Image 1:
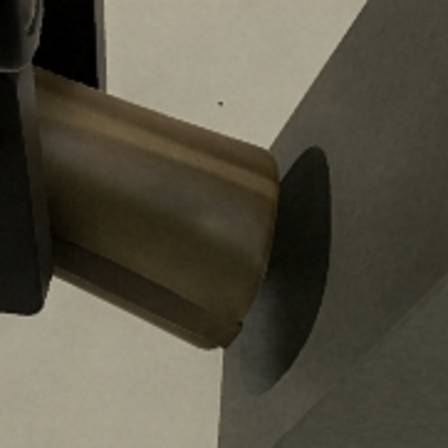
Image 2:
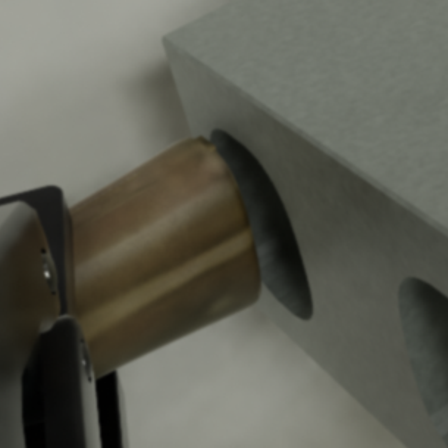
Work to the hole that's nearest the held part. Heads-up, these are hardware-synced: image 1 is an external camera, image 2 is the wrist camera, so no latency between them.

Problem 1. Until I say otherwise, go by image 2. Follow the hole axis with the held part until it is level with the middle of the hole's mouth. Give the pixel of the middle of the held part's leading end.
(249, 206)
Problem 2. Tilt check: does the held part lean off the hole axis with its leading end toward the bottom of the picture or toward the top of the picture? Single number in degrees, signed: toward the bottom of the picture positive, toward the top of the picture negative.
+2.7
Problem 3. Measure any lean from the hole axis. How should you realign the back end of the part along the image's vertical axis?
Tilt it down
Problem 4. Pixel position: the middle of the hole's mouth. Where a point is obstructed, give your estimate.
(261, 226)
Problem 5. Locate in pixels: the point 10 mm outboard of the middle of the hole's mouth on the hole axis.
(212, 255)
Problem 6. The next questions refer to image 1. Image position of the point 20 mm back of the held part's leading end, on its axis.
(121, 200)
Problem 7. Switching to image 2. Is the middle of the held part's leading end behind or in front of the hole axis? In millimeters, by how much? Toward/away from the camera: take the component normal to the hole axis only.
Behind, 0.1 mm
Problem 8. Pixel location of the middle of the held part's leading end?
(228, 218)
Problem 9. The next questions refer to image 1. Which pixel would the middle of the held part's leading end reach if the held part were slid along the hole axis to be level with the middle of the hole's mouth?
(274, 263)
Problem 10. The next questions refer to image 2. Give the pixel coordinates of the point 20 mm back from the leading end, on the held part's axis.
(126, 271)
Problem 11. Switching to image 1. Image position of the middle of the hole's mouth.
(282, 269)
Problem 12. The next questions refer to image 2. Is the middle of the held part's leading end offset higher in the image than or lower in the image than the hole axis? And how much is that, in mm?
Higher, 4.1 mm
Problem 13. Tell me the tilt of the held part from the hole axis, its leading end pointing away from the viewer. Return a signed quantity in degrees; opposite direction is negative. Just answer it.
+3.3
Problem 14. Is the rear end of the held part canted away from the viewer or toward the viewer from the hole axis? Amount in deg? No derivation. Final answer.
Toward, 3.3°
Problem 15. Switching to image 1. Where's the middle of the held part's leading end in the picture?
(248, 254)
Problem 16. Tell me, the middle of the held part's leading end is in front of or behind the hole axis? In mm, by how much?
Behind, 4.1 mm
